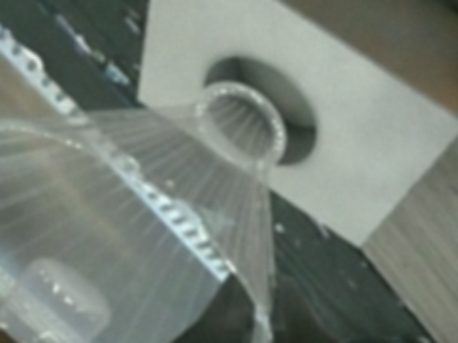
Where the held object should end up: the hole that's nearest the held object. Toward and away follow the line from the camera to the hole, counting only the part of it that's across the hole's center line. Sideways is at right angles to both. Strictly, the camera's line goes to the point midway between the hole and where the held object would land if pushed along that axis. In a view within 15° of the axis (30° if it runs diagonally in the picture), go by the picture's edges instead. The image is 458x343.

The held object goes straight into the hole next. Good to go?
No. Tilt the held object's tail end 10 degrees away from the camera, pivoting on its leading end. Shift the held object 1.9 mm right and 2.9 mm away from the camera. Then guide it straight in.
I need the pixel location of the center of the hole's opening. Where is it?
(258, 114)
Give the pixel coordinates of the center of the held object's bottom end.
(240, 127)
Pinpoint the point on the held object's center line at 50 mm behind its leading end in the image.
(160, 220)
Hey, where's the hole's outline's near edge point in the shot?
(289, 79)
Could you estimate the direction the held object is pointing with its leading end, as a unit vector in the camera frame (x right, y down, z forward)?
[0.39, -0.61, 0.69]
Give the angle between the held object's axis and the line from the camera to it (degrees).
42 degrees
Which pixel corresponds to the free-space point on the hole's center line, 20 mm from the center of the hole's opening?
(227, 149)
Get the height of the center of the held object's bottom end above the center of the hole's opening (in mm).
11.8 mm
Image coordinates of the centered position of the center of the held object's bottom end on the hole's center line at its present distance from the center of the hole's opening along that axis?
(240, 135)
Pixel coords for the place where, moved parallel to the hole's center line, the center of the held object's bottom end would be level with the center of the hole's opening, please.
(258, 106)
